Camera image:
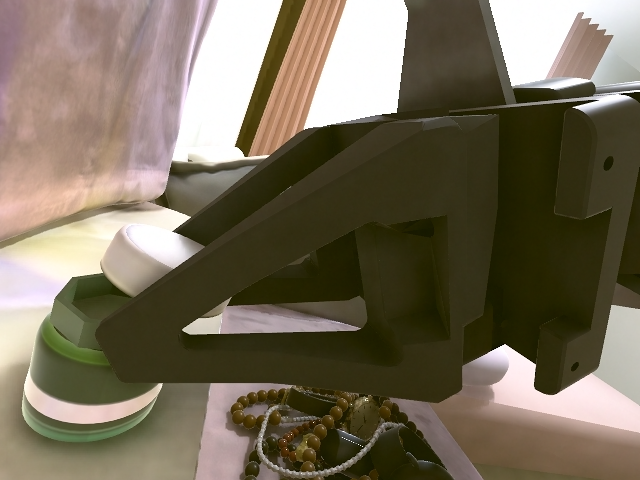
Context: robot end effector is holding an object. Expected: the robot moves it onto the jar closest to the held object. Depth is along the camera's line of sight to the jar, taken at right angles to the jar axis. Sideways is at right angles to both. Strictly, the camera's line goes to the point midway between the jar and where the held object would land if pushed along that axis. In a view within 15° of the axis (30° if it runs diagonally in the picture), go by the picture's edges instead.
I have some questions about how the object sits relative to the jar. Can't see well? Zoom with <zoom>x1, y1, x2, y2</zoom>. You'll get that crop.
<zoom>20, 190, 310, 480</zoom>
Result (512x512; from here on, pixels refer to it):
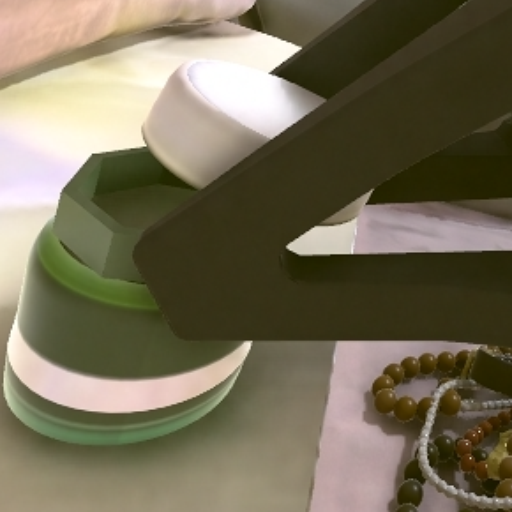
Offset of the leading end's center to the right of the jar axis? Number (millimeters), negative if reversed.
+8
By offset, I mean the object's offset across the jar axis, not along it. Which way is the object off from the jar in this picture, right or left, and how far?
Right, 8 mm
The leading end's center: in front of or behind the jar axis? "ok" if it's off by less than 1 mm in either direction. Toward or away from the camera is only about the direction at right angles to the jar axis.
behind
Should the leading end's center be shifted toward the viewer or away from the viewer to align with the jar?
toward
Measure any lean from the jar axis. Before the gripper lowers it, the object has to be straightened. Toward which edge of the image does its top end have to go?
Left
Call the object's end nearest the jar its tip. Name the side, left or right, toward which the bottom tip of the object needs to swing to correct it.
right
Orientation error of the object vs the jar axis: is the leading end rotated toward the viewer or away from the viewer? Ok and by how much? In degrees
2° toward
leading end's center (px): (262, 165)
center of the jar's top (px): (186, 188)
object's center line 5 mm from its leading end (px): (277, 136)
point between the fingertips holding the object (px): (182, 220)
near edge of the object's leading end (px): (254, 218)
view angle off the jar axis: 61°
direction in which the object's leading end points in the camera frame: [-0.50, 0.86, 0.08]
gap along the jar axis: 4 mm
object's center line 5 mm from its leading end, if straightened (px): (271, 135)
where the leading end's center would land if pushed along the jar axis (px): (255, 187)
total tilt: 10°
